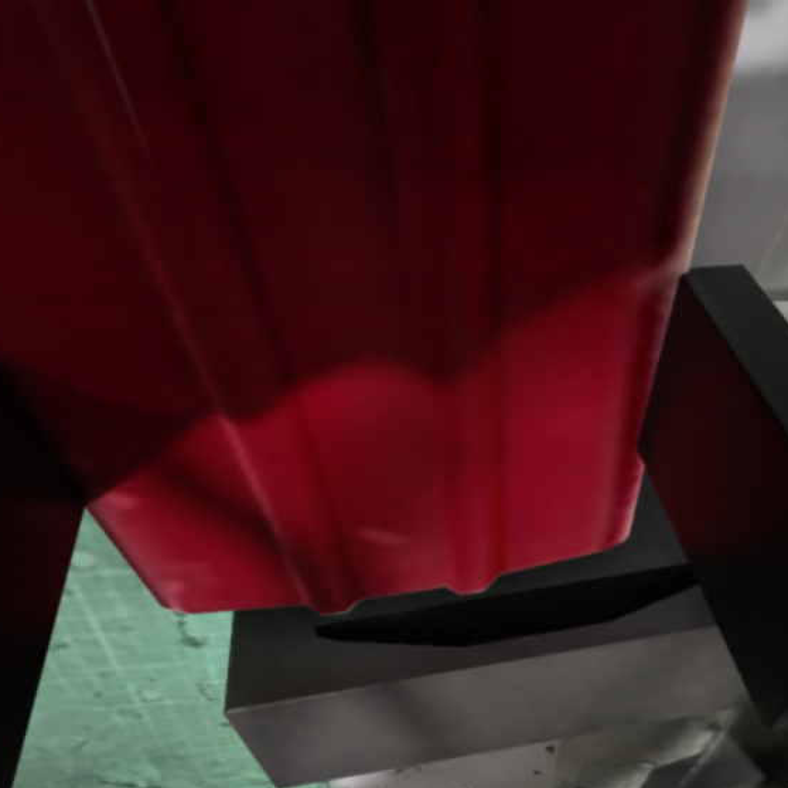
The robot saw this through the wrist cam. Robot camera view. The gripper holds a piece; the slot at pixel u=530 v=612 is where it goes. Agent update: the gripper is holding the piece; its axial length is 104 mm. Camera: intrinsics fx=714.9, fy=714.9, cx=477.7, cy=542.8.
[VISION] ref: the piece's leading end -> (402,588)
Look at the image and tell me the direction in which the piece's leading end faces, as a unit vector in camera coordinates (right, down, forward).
[0.04, 0.59, 0.81]

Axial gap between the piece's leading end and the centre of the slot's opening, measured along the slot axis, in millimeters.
12.4 mm

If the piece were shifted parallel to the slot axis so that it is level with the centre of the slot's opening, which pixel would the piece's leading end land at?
(415,639)

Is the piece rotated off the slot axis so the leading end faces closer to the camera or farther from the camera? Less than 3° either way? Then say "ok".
Farther

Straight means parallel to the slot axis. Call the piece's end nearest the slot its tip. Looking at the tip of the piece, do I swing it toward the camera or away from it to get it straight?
Toward

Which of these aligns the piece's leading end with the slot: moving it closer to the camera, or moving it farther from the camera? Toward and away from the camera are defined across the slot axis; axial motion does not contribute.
Farther

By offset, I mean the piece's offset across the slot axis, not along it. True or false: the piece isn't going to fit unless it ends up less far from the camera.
False

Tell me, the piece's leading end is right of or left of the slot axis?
Left

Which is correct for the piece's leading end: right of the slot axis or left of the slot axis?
Left
